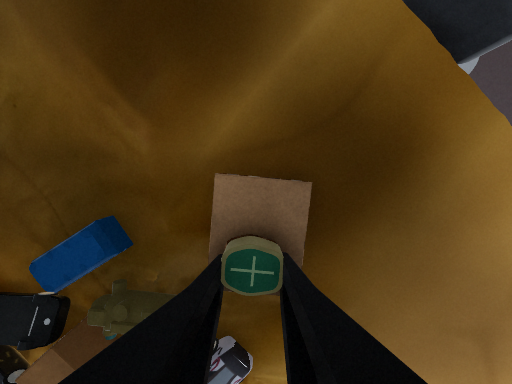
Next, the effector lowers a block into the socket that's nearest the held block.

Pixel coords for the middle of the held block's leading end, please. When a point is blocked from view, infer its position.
(252, 258)
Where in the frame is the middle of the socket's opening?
(251, 256)
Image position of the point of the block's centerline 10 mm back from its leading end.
(252, 266)
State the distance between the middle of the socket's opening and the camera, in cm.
12.3 cm
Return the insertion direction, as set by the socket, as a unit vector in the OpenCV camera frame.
[-0.01, -0.09, 1.00]
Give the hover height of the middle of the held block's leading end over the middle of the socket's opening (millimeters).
4.8 mm
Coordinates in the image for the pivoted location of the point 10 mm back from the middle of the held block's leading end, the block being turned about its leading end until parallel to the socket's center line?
(252, 267)
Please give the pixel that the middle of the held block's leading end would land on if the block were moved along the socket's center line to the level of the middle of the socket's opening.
(252, 255)
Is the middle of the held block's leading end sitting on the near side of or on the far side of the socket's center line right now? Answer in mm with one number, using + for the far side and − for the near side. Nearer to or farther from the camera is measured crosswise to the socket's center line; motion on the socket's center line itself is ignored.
-0.6
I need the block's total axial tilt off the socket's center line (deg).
3 degrees
